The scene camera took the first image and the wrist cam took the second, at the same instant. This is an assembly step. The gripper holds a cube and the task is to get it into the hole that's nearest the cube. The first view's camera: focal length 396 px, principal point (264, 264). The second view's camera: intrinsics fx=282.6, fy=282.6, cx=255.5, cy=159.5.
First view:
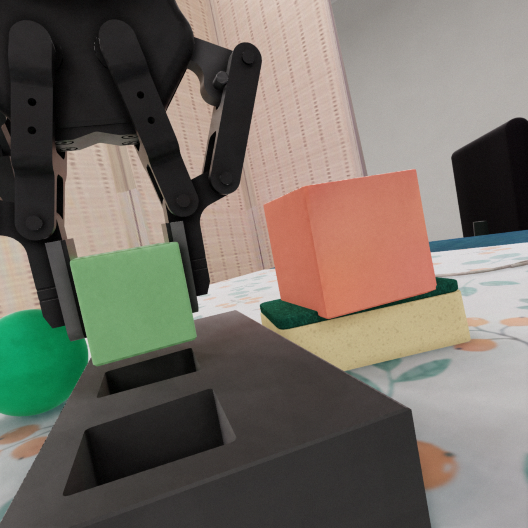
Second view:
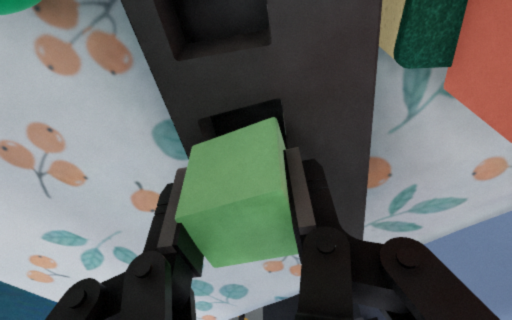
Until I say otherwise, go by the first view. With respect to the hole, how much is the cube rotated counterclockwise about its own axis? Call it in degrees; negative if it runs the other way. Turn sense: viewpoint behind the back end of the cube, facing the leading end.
6
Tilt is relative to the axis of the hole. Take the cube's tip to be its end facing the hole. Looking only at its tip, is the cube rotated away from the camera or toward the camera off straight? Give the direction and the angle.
Away from the camera, 3°
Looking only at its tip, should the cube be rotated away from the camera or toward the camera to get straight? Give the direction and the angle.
Toward the camera, 3°
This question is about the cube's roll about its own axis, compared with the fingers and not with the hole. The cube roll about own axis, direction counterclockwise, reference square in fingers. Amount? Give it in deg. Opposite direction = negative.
5
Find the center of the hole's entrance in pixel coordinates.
(150, 369)
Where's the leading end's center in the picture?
(142, 341)
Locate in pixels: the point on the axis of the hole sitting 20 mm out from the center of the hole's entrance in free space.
(140, 322)
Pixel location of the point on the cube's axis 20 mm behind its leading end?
(132, 294)
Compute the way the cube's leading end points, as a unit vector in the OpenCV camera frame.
[0.17, 0.98, 0.11]
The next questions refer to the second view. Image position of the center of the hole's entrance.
(246, 141)
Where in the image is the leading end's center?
(245, 161)
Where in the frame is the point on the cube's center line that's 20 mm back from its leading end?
(244, 194)
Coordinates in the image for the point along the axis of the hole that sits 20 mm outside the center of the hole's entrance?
(245, 169)
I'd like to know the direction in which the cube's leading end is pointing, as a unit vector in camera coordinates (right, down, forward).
[-0.02, -0.66, 0.75]
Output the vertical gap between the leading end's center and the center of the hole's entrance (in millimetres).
12.4
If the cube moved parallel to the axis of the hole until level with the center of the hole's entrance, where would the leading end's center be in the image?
(245, 144)
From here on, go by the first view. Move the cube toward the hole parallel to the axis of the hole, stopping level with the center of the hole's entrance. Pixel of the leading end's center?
(149, 371)
